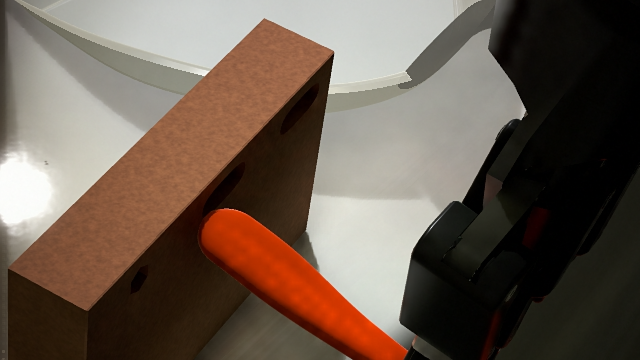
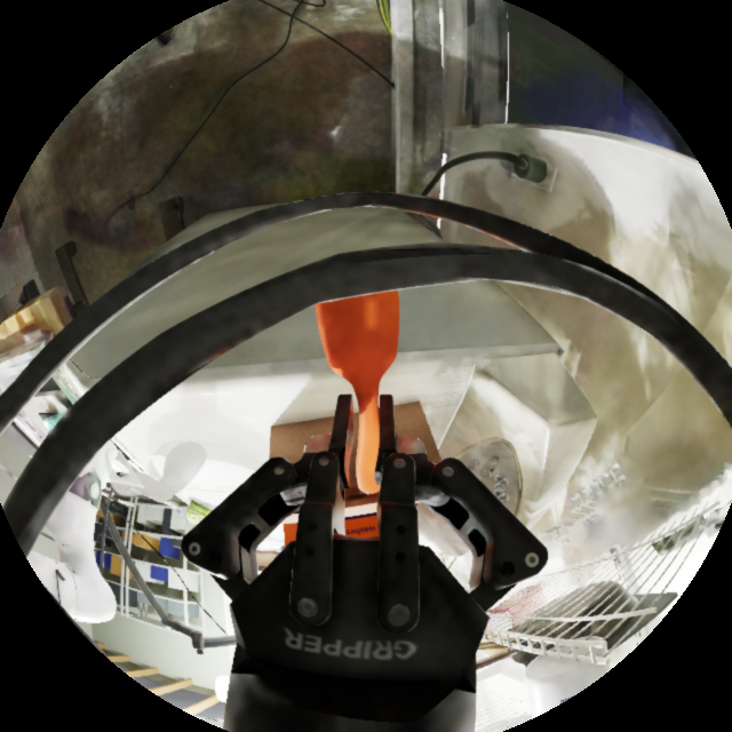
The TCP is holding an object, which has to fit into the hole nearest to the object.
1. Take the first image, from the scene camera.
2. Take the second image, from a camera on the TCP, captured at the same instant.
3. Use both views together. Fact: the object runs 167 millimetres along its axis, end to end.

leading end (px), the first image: [204, 219]
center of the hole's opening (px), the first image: [224, 189]
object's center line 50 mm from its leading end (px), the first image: [328, 307]
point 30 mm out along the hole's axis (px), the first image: [301, 228]
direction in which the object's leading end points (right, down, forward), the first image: [-0.81, -0.56, 0.19]
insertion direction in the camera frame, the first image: [-0.86, -0.43, 0.29]
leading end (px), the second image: [373, 489]
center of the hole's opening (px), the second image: [353, 493]
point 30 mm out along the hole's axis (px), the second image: [348, 480]
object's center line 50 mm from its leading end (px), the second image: [369, 453]
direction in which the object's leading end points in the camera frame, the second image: [0.06, 0.82, 0.57]
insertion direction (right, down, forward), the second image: [0.07, 0.71, 0.70]
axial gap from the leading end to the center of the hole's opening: 2.7 mm
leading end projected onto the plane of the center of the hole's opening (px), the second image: [373, 491]
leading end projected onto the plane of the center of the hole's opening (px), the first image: [197, 216]
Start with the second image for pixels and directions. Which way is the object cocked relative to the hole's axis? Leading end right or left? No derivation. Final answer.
left
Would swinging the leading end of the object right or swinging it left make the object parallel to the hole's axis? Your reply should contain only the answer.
right
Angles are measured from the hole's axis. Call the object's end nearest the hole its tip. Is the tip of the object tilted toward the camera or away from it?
toward
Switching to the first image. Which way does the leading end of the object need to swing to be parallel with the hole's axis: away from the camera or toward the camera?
away
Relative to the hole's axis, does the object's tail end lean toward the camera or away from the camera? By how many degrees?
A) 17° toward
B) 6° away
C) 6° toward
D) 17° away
B
